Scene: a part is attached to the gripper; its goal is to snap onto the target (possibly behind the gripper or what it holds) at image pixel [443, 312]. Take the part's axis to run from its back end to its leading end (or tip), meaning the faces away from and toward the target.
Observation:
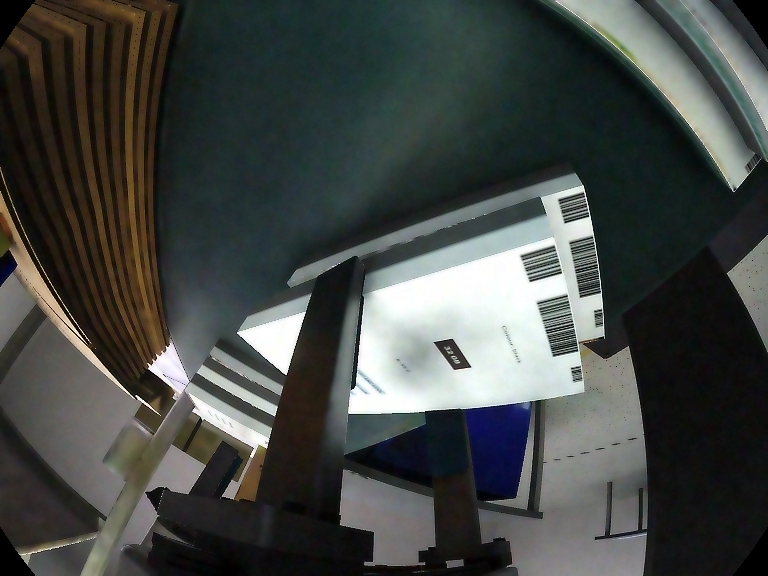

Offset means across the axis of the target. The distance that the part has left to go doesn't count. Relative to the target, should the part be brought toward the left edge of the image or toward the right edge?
It should be brought toward the right edge.
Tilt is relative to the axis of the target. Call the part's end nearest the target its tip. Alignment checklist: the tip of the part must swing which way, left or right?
right
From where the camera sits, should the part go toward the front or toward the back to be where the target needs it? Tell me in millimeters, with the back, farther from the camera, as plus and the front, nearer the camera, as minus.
-6 mm
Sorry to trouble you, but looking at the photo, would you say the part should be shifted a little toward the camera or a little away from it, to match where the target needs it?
toward
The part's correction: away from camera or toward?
Toward the camera.
